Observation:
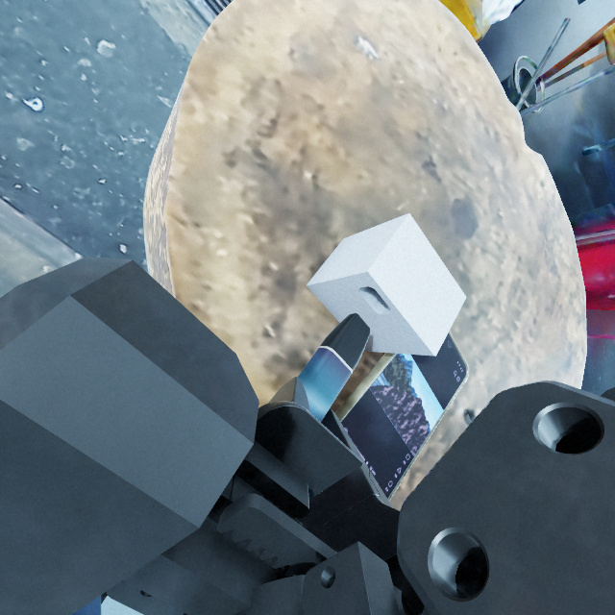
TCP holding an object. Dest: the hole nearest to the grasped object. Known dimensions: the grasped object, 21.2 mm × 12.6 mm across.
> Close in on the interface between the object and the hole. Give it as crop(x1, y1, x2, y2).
crop(260, 260, 420, 420)
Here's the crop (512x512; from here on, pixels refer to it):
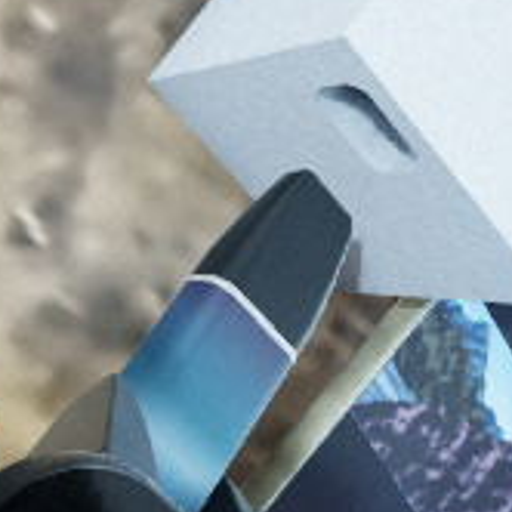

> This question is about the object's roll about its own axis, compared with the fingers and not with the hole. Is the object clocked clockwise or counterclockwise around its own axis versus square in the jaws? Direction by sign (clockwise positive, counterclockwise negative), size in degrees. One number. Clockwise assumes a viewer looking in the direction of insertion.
0.8

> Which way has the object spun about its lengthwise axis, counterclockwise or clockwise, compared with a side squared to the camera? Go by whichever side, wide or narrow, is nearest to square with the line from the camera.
clockwise

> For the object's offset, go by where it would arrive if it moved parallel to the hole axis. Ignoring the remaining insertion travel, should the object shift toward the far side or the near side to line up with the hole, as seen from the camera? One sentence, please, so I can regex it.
It should shift toward the near side.
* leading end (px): (324, 196)
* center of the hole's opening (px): (367, 130)
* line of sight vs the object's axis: 61.6°
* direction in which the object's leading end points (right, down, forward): [0.56, -0.71, 0.42]
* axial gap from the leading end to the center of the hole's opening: 14 mm
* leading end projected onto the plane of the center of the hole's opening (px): (364, 136)
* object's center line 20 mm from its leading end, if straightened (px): (263, 286)
